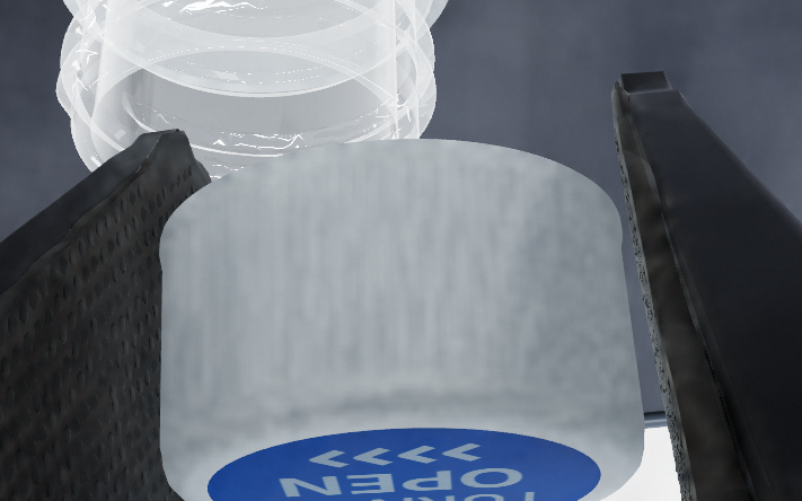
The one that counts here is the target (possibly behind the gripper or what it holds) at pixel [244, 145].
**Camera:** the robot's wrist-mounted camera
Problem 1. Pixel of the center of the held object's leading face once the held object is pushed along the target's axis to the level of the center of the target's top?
(386, 152)
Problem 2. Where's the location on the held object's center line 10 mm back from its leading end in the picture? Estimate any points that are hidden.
(396, 387)
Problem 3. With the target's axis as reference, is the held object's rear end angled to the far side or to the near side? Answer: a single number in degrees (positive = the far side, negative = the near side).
5
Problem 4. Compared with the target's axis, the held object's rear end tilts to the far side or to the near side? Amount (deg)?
5° to the far side
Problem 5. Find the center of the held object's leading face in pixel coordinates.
(388, 245)
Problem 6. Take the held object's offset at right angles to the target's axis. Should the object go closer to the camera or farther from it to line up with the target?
Closer
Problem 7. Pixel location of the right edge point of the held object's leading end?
(616, 241)
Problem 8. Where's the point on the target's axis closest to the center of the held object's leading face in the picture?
(240, 238)
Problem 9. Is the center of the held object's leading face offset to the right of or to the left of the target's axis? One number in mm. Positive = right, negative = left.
10.1
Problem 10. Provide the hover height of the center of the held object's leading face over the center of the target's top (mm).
7.6
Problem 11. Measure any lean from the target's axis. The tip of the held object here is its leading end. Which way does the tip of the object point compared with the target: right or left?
Left
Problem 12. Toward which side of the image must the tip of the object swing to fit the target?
Right
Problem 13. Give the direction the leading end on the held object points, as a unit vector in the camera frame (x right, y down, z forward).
[-0.01, -0.86, 0.50]
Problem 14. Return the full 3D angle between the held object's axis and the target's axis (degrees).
6
